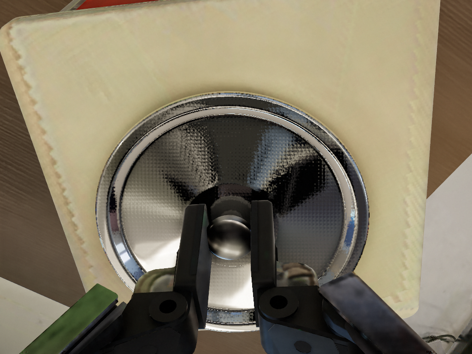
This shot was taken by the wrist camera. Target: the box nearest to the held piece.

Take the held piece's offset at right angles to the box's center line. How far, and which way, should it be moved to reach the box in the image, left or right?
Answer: 0.9 mm right
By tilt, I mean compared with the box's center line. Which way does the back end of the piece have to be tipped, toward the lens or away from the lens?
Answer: Away from the lens
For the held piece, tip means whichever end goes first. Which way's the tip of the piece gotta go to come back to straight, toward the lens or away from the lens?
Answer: Toward
